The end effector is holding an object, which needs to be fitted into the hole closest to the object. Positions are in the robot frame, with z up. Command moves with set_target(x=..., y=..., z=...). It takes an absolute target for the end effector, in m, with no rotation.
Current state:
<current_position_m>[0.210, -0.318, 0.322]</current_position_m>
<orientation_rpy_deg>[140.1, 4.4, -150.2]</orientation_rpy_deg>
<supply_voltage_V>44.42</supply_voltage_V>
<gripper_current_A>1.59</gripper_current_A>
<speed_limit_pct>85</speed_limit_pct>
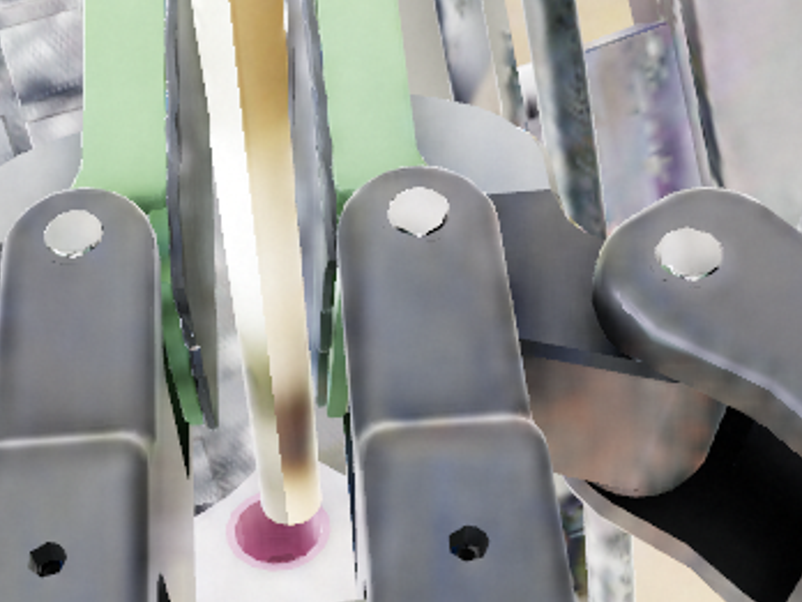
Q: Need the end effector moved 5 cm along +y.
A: set_target(x=0.210, y=-0.268, z=0.322)
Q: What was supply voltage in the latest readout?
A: 44.42 V
